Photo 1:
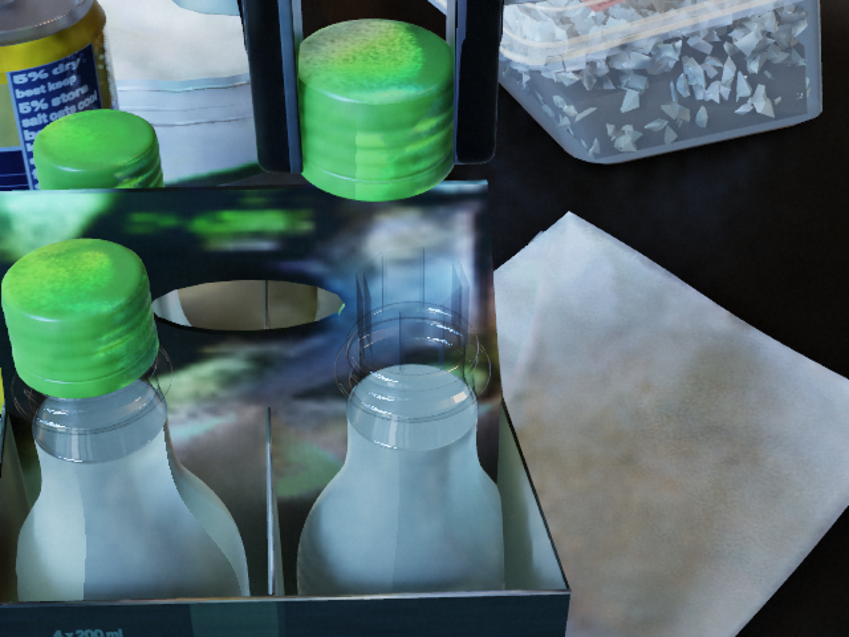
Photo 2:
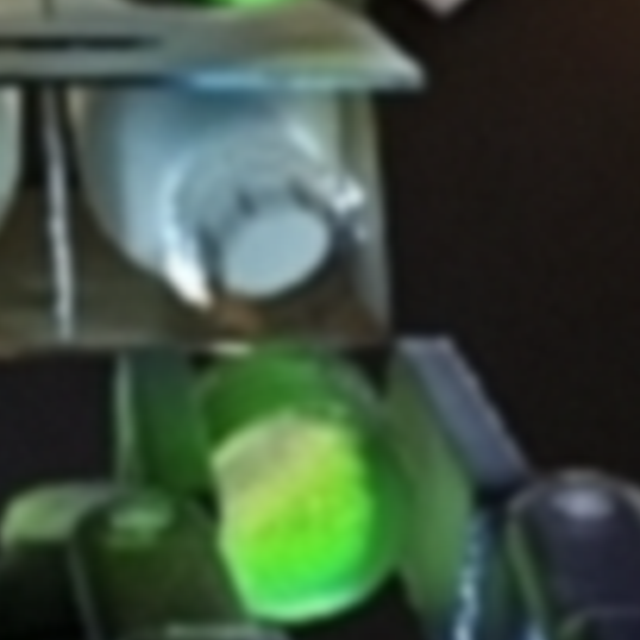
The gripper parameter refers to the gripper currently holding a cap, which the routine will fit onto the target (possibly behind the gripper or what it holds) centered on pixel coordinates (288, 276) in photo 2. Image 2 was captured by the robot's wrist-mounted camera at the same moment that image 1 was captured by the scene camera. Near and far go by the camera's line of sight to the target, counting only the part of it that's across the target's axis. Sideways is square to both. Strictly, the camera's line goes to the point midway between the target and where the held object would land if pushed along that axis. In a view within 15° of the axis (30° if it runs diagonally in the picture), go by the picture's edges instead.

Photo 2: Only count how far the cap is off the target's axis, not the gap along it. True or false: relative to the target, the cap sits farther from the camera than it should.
True
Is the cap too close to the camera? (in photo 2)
No.
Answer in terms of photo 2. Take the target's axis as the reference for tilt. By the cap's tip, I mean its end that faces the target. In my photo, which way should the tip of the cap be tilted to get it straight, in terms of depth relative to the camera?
Away from the camera
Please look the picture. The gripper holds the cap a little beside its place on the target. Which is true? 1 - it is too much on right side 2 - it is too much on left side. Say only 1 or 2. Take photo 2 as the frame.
2
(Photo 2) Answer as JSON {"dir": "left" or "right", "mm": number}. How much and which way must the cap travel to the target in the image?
{"dir": "right", "mm": 10}
